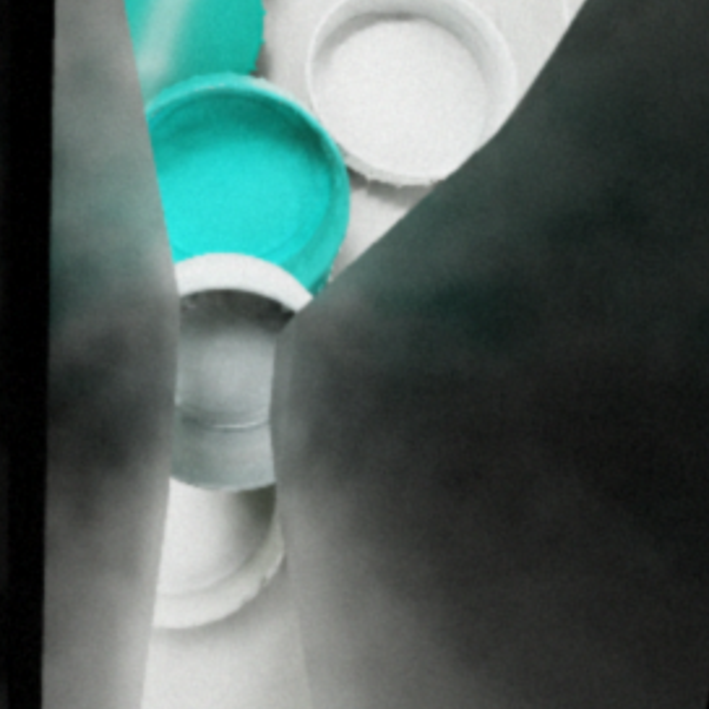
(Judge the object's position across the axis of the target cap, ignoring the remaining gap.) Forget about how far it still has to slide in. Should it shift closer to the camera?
Yes
